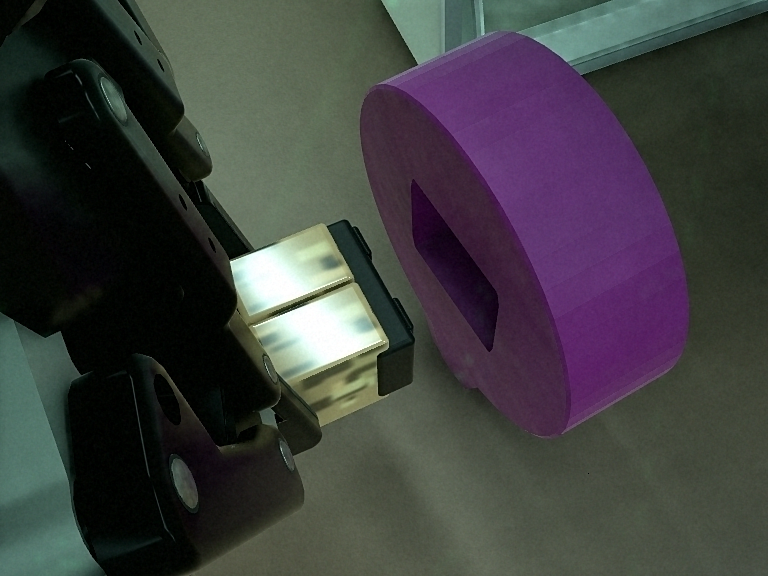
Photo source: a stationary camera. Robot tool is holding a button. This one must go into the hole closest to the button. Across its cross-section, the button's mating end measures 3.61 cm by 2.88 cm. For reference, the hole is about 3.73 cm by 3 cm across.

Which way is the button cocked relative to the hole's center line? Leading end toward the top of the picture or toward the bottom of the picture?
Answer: Down
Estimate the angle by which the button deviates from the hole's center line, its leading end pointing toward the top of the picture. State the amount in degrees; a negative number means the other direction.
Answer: -4
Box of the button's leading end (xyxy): [351, 214, 421, 380]
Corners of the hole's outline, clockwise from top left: (410,174), (500,296), (491,356), (412,243)
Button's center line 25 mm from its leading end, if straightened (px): (290,348)
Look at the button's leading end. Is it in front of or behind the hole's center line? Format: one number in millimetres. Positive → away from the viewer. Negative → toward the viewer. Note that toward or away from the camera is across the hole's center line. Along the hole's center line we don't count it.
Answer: 2.9
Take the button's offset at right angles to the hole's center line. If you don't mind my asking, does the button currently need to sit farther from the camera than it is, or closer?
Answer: closer
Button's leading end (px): (385,298)
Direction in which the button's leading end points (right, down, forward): [0.90, -0.38, 0.21]
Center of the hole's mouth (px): (451,267)
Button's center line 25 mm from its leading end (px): (286,340)
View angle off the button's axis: 78°
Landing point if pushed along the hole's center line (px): (447,266)
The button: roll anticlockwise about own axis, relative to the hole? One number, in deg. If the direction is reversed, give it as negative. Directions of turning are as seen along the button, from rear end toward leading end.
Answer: 0
